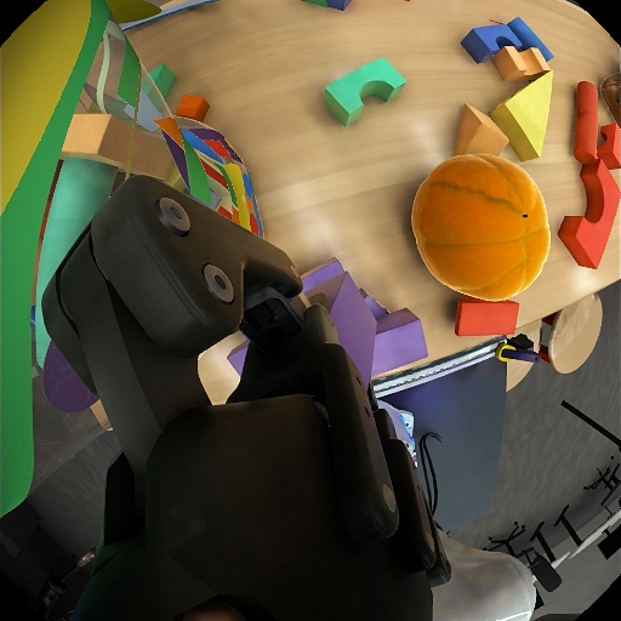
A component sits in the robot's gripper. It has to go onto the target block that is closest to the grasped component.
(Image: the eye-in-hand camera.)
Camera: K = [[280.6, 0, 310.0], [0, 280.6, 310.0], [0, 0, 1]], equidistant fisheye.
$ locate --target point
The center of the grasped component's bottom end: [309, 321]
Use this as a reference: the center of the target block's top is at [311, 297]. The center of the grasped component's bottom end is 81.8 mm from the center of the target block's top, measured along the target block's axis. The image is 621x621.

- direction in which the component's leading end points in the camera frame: [0.25, -0.43, 0.87]
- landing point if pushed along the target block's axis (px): [310, 294]
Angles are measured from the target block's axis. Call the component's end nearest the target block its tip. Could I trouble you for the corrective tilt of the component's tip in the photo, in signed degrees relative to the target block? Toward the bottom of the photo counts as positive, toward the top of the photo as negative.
+11.3°
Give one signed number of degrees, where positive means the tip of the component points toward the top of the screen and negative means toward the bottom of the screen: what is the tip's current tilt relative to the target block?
11.3
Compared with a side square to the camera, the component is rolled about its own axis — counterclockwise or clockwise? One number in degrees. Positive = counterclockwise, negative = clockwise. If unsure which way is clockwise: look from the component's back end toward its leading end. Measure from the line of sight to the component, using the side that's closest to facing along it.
-32.5
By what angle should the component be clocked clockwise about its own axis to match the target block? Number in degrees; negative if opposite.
1.8
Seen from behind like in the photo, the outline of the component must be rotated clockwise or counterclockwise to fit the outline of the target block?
clockwise
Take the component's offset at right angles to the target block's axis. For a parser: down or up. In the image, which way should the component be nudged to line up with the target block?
down
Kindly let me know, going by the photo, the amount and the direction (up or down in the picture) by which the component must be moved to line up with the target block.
Down, 3 mm
